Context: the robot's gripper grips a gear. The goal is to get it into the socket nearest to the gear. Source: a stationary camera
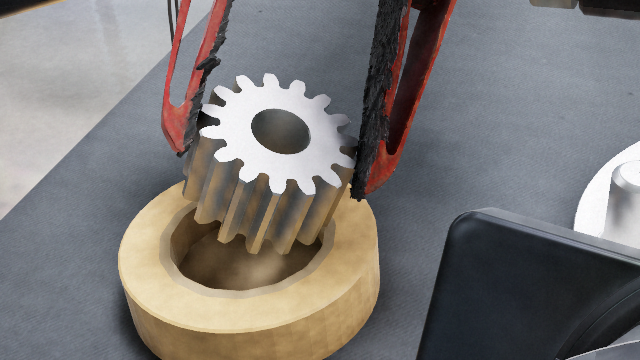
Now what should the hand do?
Tilt the gear's top 19.1 degrees left and 15.8 degrees farther from the camera, pivoting on its lower end. Move the gear 5 mm left and 4 mm closer to the camera. Then push it straight in.
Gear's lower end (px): (257, 192)
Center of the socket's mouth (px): (247, 235)
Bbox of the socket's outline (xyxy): [170, 187, 324, 290]
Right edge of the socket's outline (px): (324, 222)
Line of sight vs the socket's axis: 50.3 degrees
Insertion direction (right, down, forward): [0.08, 0.80, 0.60]
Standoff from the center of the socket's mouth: 12 mm
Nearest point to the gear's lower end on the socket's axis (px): (241, 203)
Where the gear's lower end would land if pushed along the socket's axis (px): (263, 224)
